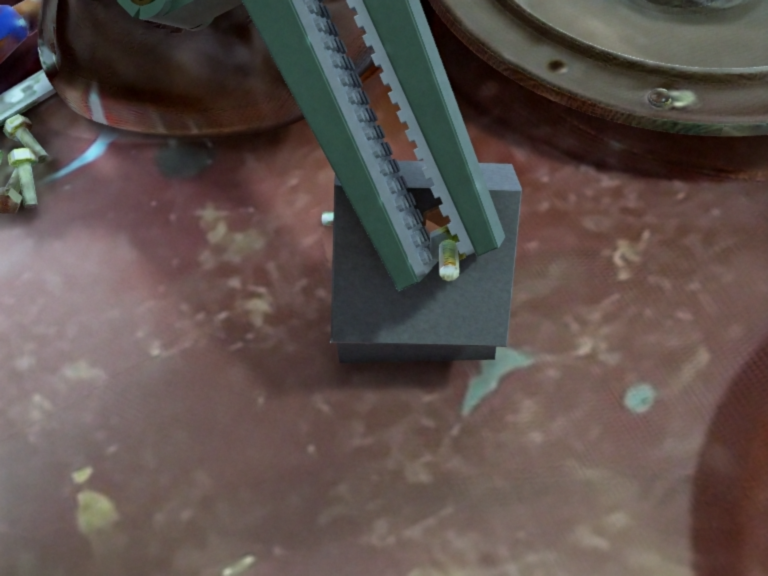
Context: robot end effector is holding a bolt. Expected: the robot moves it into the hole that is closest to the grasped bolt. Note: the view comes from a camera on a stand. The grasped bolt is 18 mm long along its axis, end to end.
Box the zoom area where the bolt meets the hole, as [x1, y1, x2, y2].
[380, 170, 530, 320]
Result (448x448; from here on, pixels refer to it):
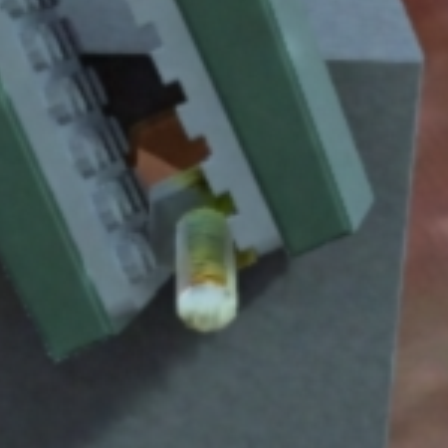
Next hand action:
Move the bolt 1.6 mm farther from the camera. Then slide it straight in.
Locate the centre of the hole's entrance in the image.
(197, 163)
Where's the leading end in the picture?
(202, 214)
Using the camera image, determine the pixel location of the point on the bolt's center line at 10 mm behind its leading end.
(211, 264)
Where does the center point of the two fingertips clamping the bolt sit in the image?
(200, 234)
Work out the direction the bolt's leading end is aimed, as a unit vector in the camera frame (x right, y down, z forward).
[-0.01, -0.39, 0.92]
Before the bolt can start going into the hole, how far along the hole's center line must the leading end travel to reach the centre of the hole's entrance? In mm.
14.1 mm
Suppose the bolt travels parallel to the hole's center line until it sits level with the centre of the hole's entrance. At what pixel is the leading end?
(189, 144)
